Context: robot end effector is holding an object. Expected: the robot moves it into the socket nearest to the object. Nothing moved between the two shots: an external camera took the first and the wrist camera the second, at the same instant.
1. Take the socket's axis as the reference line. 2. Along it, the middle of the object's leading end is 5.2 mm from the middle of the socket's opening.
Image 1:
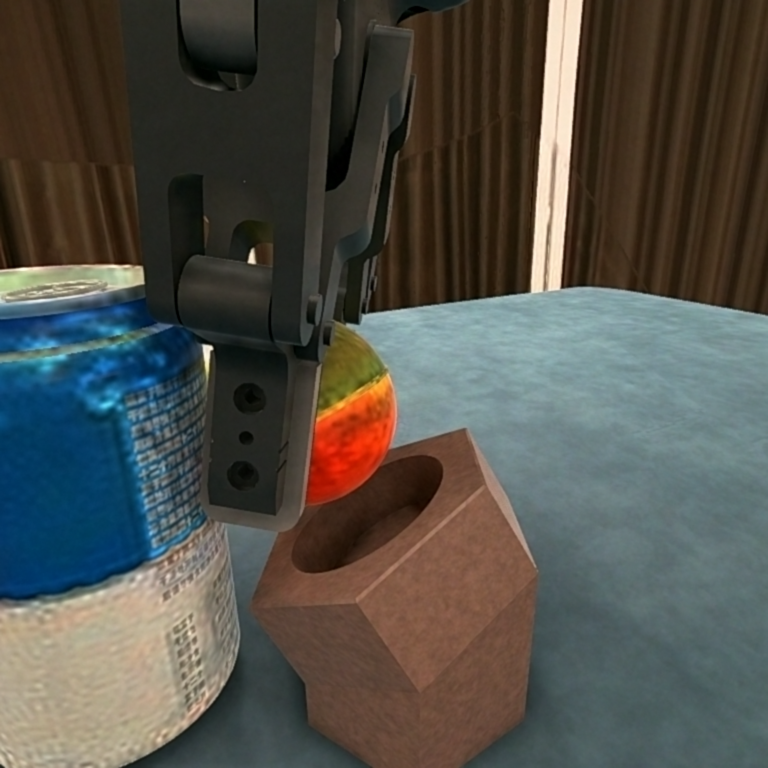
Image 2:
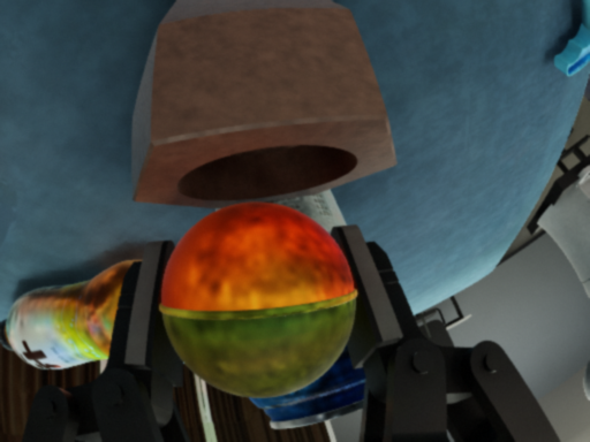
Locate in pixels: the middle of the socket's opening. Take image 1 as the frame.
(366, 508)
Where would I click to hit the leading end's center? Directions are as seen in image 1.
(345, 489)
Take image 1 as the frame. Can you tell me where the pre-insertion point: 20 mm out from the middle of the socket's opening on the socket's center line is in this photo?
(325, 446)
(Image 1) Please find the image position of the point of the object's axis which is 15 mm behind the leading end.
(320, 441)
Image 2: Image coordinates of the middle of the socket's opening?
(268, 179)
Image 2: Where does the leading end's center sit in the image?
(251, 205)
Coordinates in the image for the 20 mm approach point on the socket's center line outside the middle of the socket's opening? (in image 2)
(280, 258)
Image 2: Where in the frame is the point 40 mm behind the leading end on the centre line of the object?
(264, 357)
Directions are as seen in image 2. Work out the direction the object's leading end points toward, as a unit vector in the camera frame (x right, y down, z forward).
[-0.09, -0.98, 0.17]
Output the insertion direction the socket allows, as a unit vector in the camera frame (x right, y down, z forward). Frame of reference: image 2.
[-0.16, -0.98, 0.09]
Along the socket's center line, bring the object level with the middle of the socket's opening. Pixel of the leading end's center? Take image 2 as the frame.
(248, 185)
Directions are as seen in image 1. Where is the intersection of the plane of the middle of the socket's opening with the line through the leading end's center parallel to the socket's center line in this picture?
(356, 505)
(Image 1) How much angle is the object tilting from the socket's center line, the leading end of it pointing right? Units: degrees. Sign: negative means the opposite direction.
-5
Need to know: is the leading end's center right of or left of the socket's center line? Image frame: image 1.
Left
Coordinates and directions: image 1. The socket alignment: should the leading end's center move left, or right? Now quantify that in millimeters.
Right, 1.7 mm
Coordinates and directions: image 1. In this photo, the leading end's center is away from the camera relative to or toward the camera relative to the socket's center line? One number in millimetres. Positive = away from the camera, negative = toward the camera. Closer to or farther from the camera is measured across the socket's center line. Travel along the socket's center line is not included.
+6.0
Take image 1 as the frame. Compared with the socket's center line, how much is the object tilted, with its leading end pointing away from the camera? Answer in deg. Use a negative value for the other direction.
-3
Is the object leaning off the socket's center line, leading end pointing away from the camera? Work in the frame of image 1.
No
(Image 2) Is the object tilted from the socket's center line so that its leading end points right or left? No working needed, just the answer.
Right
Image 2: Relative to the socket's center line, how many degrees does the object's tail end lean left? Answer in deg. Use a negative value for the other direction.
+5
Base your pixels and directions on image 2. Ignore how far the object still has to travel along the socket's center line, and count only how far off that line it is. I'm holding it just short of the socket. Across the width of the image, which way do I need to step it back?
To the right.
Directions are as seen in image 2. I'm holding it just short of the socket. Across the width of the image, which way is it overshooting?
To the left.
